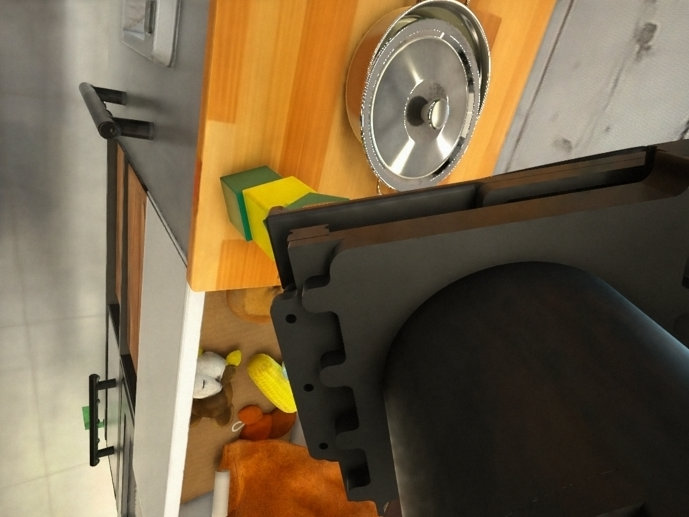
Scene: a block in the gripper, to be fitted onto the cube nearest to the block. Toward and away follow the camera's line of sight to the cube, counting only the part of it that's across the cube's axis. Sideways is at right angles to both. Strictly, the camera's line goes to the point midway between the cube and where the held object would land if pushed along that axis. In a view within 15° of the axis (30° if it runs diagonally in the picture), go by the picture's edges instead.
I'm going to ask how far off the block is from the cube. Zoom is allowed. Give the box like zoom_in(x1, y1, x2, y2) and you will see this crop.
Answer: zoom_in(210, 170, 350, 310)
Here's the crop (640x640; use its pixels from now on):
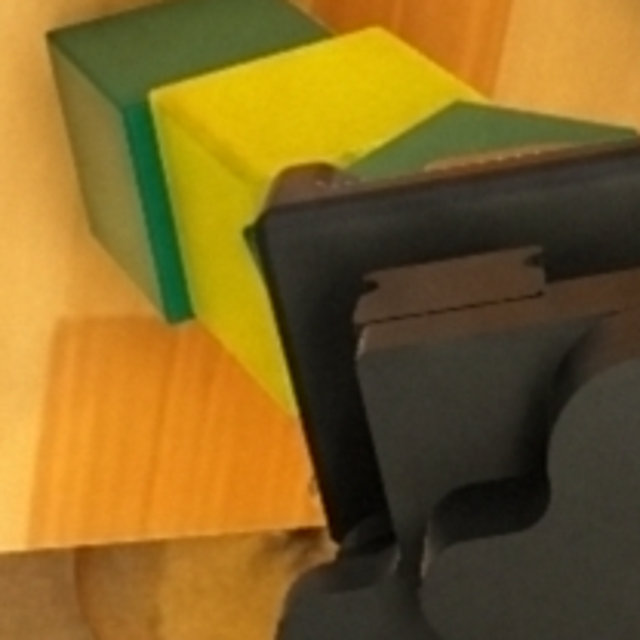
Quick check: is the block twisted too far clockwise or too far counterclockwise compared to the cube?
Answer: counterclockwise
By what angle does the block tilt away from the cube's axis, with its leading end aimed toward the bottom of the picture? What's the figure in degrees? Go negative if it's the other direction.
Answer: 15
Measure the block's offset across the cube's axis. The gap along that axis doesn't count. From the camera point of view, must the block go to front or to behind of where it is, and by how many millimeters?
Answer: To behind, 4.7 mm
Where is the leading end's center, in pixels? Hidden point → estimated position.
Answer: [398, 282]
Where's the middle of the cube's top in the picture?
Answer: [396, 264]
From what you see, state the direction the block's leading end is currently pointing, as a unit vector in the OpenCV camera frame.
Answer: [-0.65, -0.21, 0.73]
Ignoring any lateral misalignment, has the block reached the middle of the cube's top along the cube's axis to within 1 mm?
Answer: no
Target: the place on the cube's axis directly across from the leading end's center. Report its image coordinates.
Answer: [433, 297]
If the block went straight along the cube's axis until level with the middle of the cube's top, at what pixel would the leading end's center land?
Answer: [361, 250]
